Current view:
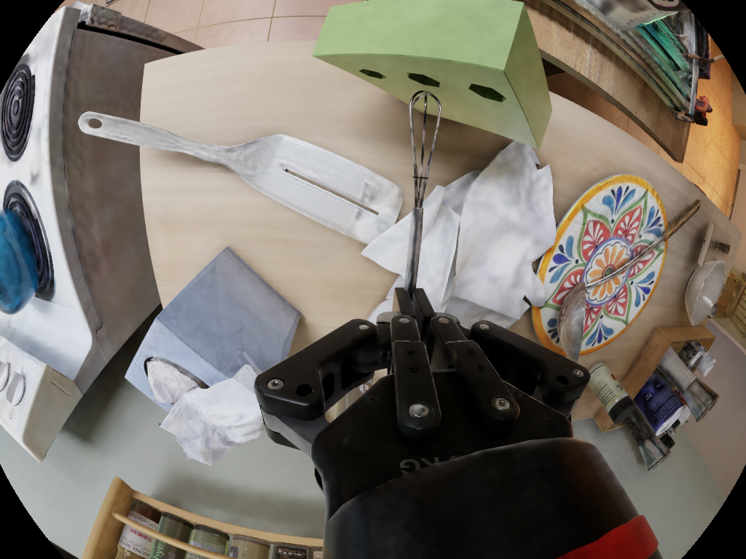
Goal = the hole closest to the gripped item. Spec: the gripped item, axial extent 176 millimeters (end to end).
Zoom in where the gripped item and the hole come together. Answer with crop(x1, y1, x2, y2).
crop(350, 40, 530, 220)
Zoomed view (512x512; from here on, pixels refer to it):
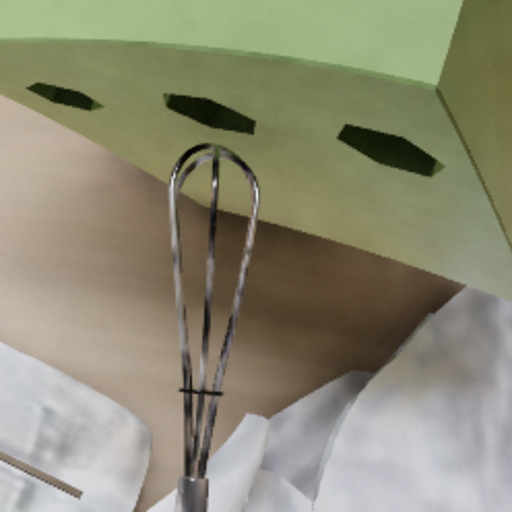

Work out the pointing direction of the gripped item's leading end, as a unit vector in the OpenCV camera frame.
[0.06, -0.93, -0.36]

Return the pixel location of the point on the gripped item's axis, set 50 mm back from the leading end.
(200, 402)

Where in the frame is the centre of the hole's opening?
(209, 113)

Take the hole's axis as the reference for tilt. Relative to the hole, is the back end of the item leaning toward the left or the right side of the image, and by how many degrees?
Toward the right side, 14 degrees

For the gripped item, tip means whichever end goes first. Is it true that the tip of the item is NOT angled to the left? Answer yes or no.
no

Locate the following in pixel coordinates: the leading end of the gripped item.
(217, 144)

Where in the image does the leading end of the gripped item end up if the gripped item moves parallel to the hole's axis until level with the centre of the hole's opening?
(225, 121)

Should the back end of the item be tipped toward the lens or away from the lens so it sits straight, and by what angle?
Away from the lens, 4°
